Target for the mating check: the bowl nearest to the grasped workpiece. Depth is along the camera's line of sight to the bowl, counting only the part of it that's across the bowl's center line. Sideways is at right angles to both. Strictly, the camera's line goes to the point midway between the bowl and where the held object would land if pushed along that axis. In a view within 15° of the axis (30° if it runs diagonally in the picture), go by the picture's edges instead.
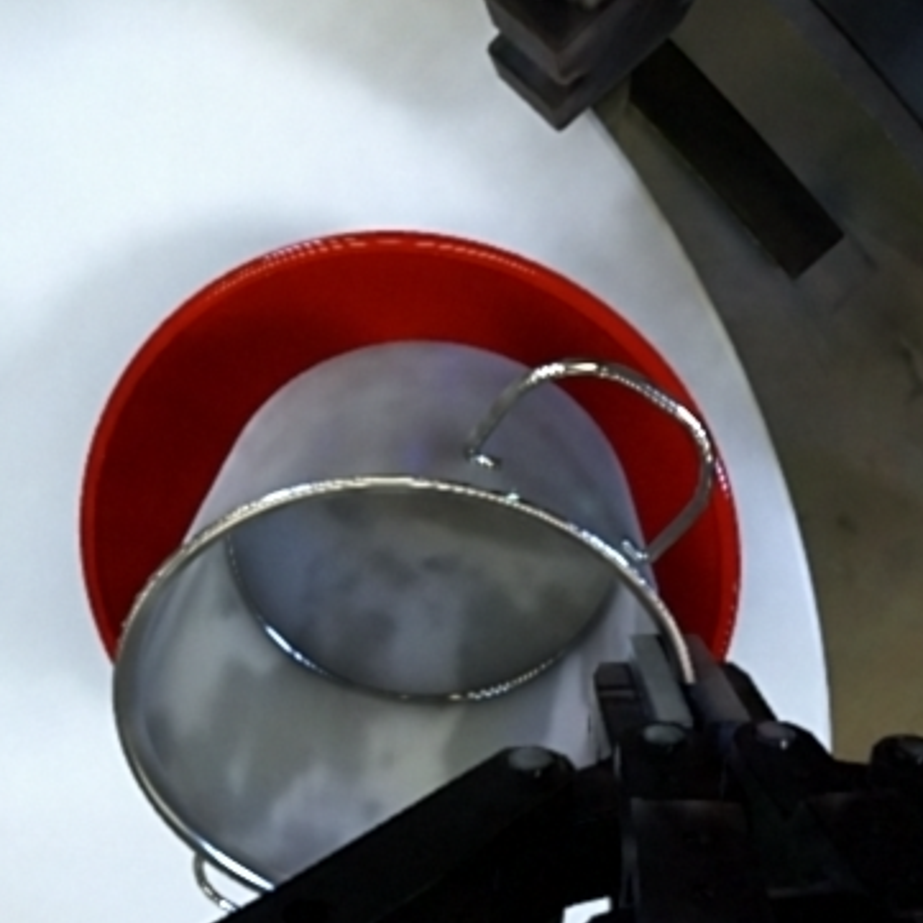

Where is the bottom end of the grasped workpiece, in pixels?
(423, 538)

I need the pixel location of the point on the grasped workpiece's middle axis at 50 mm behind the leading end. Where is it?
(408, 680)

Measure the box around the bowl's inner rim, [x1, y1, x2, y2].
[93, 254, 721, 849]

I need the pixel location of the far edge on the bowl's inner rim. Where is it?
(284, 818)

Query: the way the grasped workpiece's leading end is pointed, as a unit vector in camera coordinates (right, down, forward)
[0.01, -0.52, 0.86]

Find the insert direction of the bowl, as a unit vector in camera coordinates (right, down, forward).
[0.10, -0.36, 0.93]

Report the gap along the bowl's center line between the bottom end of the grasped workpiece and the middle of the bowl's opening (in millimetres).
10.1 mm

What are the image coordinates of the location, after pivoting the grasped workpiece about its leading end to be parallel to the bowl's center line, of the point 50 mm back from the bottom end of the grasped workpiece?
(378, 637)

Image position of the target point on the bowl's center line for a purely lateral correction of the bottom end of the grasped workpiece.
(382, 603)

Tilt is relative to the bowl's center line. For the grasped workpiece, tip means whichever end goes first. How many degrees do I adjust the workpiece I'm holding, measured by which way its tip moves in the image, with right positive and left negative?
9.0°

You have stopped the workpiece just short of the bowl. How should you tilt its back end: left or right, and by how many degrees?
Left, 9.0°

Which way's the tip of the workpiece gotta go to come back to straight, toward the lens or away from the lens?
Away

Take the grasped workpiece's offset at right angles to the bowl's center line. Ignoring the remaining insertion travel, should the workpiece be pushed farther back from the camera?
Yes.

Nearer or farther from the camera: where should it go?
farther
